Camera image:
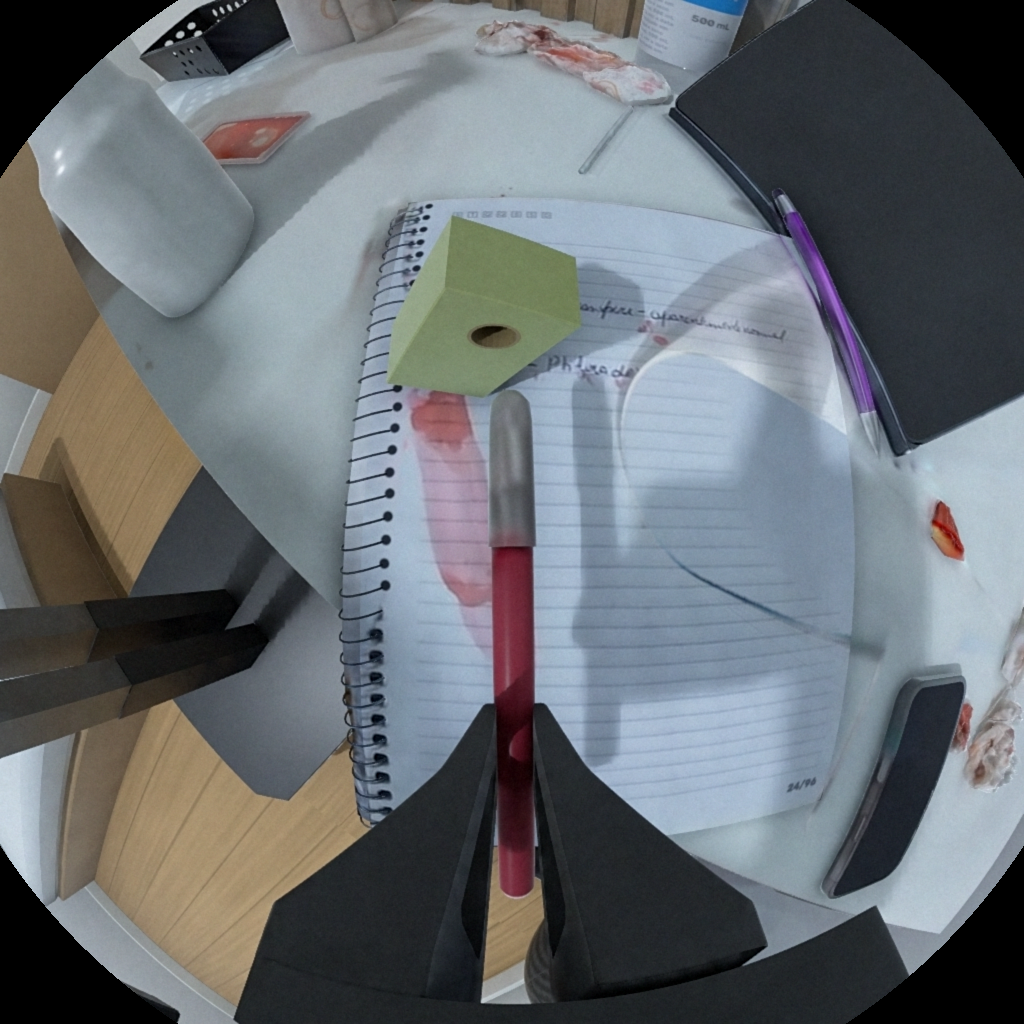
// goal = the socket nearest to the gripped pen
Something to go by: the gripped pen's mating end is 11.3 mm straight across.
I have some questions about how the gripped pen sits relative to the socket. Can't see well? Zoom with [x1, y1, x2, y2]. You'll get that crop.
[350, 250, 660, 560]
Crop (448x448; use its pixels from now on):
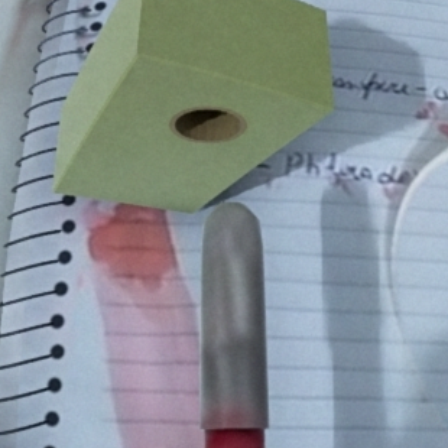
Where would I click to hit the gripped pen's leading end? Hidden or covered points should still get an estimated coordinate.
(231, 205)
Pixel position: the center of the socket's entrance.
(208, 125)
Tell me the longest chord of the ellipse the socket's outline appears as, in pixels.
67 px
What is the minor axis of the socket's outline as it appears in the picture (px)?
32 px
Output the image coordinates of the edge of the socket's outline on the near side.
(207, 109)
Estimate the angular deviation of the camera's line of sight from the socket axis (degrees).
60.8 deg
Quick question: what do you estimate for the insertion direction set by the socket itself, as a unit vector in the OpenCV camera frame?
[0.00, -1.00, 0.10]
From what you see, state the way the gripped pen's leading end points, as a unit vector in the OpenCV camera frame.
[-0.01, -0.99, 0.13]
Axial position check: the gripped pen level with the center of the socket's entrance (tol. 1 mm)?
no
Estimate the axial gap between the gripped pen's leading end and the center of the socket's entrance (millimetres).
14 mm
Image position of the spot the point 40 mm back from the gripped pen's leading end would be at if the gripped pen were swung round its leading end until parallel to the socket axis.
(231, 426)
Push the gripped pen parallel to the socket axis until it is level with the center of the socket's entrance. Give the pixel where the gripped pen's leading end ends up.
(231, 139)
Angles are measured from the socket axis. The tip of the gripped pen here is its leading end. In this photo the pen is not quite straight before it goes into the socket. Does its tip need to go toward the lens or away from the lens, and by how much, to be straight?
Toward the lens, 2.1°
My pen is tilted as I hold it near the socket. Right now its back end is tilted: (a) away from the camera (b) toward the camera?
b
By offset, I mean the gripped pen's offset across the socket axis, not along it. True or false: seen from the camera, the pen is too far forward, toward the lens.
False
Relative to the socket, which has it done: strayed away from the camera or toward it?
away
